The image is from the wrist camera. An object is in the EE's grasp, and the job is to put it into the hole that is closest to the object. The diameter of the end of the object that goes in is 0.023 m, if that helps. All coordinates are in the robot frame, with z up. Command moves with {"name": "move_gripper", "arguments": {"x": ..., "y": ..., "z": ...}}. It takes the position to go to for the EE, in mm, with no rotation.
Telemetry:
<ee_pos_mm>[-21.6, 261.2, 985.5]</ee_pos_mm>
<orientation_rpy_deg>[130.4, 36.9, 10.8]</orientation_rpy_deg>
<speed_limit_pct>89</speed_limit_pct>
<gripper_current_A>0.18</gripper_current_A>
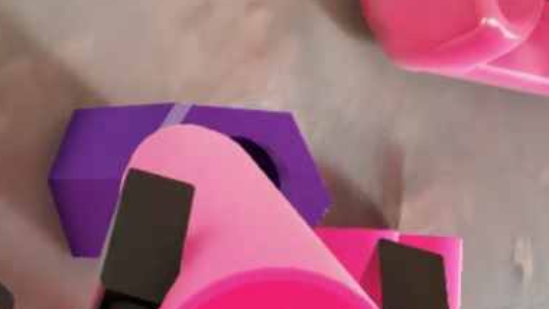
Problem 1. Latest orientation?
[130.4, 36.9, 10.8]
